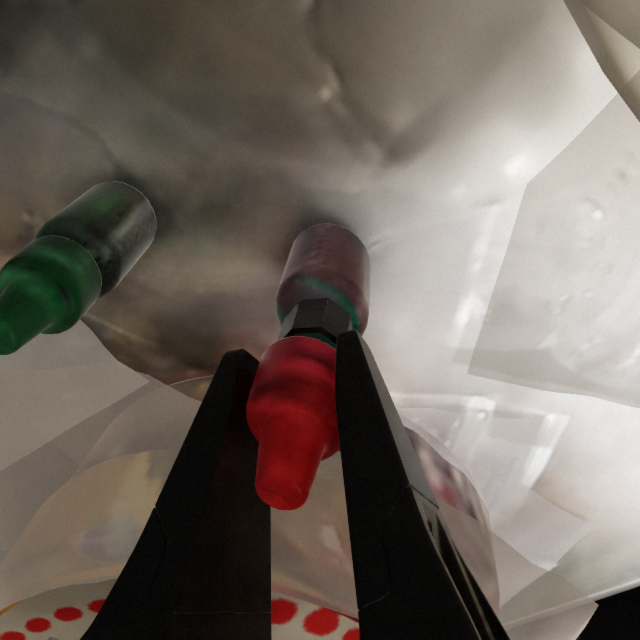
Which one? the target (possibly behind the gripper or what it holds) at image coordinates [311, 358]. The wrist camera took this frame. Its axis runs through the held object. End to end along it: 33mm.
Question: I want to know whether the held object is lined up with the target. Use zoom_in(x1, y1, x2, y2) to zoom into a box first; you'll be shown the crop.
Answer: zoom_in(180, 270, 460, 550)
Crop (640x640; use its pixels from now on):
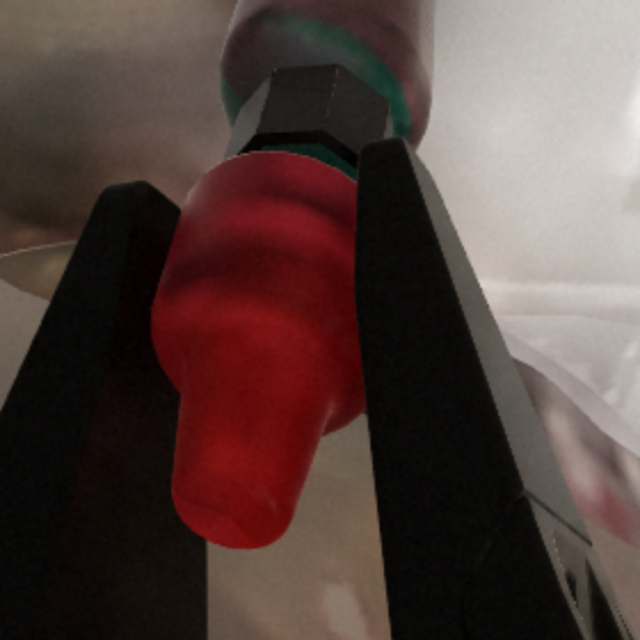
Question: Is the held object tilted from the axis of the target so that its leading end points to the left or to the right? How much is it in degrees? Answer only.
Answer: 1° right
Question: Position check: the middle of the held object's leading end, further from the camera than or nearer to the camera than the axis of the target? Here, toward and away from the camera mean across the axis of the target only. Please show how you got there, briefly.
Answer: Leading end at (291, 238), target at (301, 202)
Gap along the axis ≈ 4.0 mm
Pushed straight on, it lands at (297, 214)
Its miss has a component of 13.3 px further from the camera
Scale that way ≈ 8.4 px/mm
Offset = 13.3 / 8.4 = 1.6 mm
Answer: Further
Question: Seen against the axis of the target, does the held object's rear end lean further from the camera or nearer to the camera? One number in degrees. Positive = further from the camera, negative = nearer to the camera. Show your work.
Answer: Leading end at (291, 238)
30 mm back along its center line: (223, 480)
If it were straight, that would be at (235, 468)
The difference has a component of 15.2 px further from the camera
At about 9.31 px/mm, that's 15.2 / 9.31 = 1.6 mm
Its rear end leans asin(1.6 / 30) = 3° that way, so its leading end points nearer to the camera
Answer: +3
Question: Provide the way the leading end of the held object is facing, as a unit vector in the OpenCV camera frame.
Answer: [0.16, -0.54, 0.82]
